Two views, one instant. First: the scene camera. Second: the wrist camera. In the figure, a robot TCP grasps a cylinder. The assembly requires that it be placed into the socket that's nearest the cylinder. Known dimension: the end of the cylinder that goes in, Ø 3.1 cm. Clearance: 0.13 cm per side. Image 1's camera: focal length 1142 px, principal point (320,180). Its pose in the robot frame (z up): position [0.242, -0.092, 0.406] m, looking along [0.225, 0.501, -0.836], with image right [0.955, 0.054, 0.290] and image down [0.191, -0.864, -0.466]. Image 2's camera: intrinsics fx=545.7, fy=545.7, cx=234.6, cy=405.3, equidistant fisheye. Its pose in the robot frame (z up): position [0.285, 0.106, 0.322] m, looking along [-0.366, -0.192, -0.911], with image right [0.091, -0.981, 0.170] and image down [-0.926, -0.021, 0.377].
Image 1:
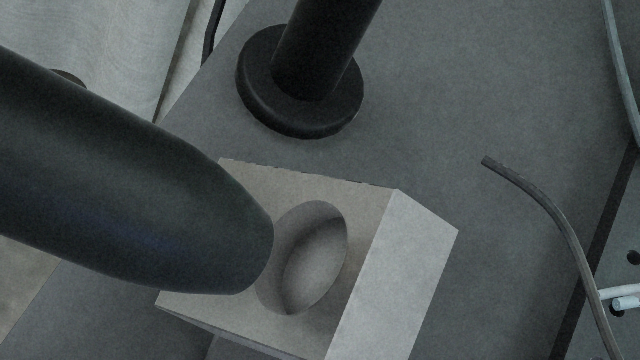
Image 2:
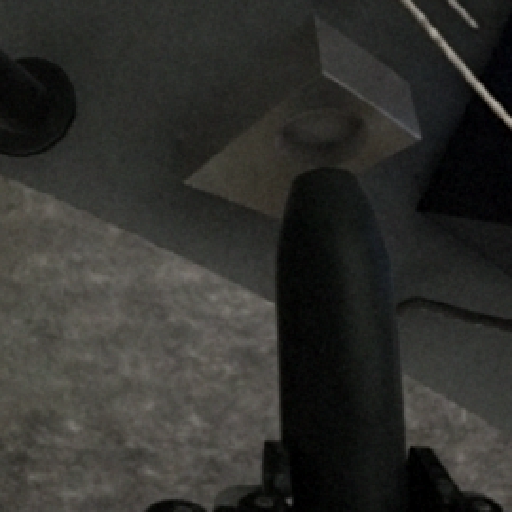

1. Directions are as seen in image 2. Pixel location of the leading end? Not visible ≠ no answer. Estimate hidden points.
(324,182)
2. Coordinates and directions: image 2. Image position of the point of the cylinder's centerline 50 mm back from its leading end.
(336,318)
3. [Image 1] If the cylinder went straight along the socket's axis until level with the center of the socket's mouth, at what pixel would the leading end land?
(278,270)
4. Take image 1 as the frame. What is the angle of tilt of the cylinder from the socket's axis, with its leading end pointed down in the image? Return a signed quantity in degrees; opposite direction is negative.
-3.4
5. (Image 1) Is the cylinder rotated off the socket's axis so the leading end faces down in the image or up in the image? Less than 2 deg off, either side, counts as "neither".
up
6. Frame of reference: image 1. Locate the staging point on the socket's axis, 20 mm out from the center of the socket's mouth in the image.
(248,228)
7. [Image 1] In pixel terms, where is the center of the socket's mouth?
(299,256)
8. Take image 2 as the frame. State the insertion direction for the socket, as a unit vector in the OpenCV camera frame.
[-0.02, -0.98, 0.19]
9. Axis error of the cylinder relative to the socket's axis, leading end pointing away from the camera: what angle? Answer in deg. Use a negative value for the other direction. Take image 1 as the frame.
-2.4
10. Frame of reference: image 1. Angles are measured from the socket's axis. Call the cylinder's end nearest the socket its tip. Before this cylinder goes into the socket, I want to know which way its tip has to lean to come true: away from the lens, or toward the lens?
Away from the lens
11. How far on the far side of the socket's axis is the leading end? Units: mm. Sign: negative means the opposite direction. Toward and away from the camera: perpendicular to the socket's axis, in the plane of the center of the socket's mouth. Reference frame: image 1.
4.8
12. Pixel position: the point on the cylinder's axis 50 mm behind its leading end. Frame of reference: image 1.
(91,182)
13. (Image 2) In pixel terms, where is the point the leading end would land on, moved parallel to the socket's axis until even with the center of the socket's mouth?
(321,152)
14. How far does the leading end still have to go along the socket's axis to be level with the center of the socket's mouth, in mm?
13.3 mm
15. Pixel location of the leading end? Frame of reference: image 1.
(245,252)
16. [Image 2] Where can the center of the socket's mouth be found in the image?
(322,139)
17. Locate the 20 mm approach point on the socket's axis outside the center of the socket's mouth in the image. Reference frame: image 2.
(328,186)
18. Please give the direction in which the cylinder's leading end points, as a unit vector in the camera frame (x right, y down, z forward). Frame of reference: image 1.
[0.70, 0.37, 0.61]
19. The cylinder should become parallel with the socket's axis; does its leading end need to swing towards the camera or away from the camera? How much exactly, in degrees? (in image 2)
away, 4.2 deg
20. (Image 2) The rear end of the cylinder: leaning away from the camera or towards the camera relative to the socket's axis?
away
